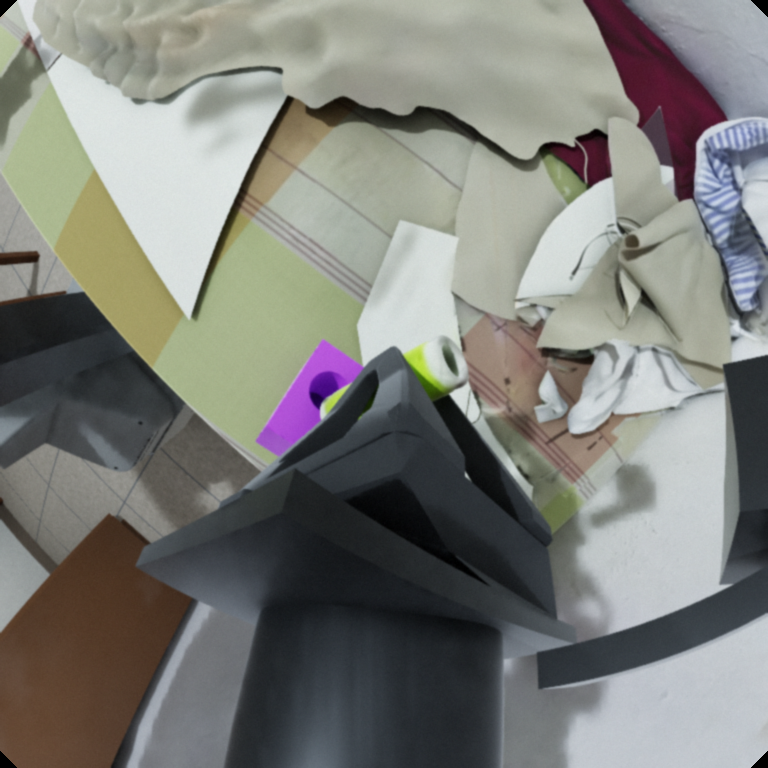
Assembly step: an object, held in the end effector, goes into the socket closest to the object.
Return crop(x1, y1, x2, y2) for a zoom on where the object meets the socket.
crop(260, 280, 520, 540)
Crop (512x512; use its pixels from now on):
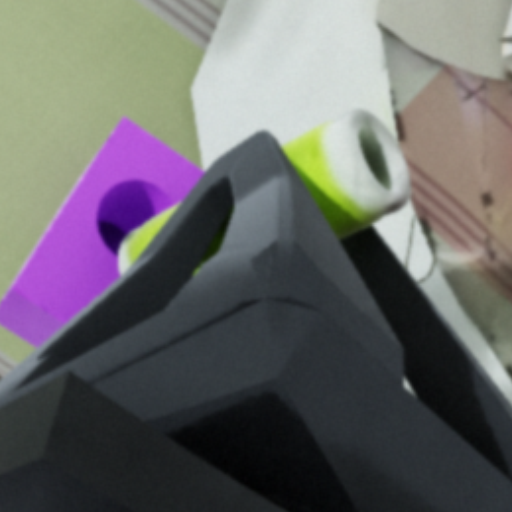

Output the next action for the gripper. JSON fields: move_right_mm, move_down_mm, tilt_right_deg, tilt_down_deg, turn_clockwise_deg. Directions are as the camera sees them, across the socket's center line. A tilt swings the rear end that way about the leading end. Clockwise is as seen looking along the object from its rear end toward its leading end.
{"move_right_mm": -0.2, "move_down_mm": -15.2, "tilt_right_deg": -22, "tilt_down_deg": 10, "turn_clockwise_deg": 0}

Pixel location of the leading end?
[150, 271]

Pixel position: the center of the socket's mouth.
[138, 221]

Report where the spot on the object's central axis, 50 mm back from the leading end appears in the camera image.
[318, 188]

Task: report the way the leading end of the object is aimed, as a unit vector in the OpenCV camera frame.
[-0.73, 0.37, 0.58]

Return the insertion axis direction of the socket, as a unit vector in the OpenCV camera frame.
[-0.43, 0.29, 0.86]

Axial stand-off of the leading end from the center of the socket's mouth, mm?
10.6 mm

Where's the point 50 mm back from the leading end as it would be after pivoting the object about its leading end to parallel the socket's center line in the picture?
[241, 211]

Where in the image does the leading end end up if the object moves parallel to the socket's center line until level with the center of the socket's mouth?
[137, 280]

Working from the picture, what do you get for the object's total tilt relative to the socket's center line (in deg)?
24 degrees
